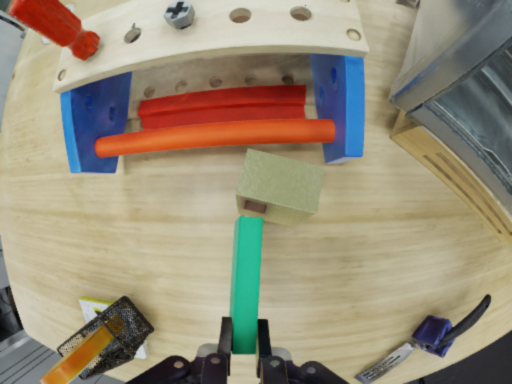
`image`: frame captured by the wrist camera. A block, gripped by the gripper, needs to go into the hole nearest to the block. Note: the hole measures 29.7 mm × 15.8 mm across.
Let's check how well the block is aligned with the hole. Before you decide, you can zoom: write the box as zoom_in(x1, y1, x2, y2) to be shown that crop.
zoom_in(120, 154, 350, 384)
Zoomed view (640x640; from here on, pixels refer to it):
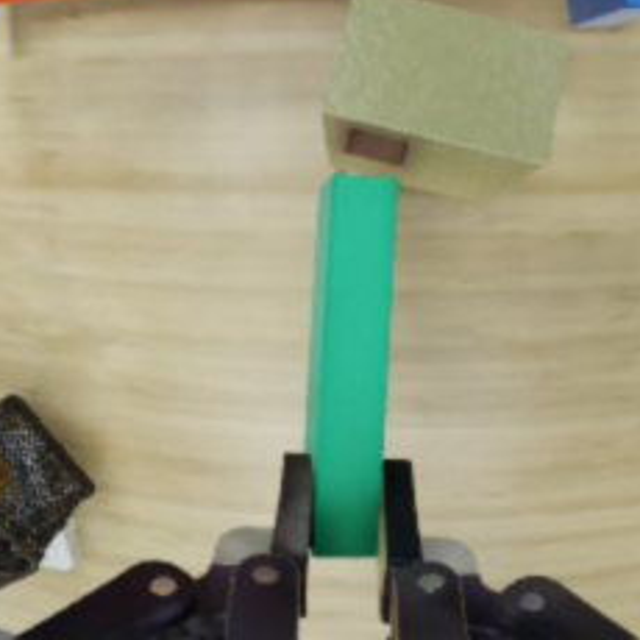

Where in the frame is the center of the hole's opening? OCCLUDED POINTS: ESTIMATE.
[374, 147]

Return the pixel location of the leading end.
[355, 183]

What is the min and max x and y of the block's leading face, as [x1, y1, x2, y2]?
[319, 172, 398, 192]

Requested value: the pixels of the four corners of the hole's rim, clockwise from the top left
[343, 125], [410, 141], [400, 165], [344, 151]

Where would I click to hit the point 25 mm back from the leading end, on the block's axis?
[349, 285]

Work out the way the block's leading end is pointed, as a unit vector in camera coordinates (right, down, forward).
[0.05, -0.96, 0.26]

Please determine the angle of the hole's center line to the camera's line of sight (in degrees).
78

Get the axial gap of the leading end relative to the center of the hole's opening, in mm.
10.1

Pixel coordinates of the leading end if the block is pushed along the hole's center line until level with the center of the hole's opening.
[365, 144]

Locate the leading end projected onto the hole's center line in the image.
[364, 186]

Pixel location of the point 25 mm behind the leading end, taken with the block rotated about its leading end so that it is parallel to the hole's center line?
[330, 282]

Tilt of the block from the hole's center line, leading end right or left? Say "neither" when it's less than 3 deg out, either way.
Left

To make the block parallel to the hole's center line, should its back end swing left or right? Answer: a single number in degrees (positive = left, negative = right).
10

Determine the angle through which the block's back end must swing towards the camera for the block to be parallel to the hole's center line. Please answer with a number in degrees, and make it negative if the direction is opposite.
1

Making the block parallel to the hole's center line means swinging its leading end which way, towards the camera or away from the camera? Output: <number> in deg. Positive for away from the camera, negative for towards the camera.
1

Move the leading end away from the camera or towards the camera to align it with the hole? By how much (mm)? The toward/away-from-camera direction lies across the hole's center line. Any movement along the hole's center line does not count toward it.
Can't tell exactly from this view: probably between 10.0 mm towards and 3.0 mm away. A closer look or another angle would help.

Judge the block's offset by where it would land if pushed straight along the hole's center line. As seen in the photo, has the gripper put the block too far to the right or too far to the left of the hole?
It has put it too far to the left.

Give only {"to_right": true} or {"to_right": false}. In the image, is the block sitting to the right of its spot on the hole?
{"to_right": false}

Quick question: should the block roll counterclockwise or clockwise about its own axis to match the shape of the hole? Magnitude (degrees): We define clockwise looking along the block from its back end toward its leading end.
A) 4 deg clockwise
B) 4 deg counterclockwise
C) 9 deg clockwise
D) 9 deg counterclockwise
D

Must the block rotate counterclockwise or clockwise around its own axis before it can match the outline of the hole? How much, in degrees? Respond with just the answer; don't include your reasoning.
9 deg counterclockwise

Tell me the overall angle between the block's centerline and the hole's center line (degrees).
10
